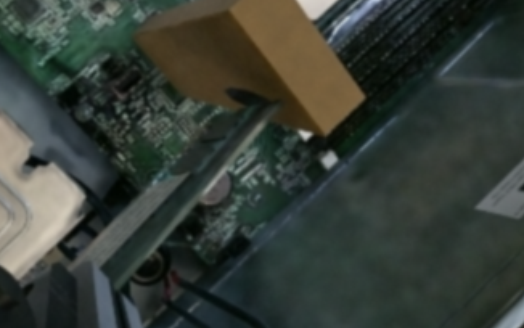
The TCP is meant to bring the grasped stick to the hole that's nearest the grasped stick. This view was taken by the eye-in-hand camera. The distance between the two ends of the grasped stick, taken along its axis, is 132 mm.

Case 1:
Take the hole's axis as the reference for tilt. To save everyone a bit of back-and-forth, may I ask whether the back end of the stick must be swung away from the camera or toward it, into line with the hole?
Away
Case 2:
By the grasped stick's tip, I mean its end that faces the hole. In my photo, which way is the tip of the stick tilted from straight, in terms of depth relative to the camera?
Away from the camera
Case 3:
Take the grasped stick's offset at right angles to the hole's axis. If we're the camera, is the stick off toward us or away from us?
toward us
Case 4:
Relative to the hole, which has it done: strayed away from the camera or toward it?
toward
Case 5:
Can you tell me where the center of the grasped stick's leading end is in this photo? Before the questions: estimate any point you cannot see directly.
(246, 109)
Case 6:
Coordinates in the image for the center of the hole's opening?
(247, 98)
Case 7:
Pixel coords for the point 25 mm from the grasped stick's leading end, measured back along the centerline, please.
(187, 172)
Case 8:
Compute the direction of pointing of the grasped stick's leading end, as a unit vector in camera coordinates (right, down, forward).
[0.63, -0.67, 0.39]
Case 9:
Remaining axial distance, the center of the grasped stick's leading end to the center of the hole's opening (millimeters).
7 mm
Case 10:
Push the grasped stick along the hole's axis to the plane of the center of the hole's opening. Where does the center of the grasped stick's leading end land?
(263, 92)
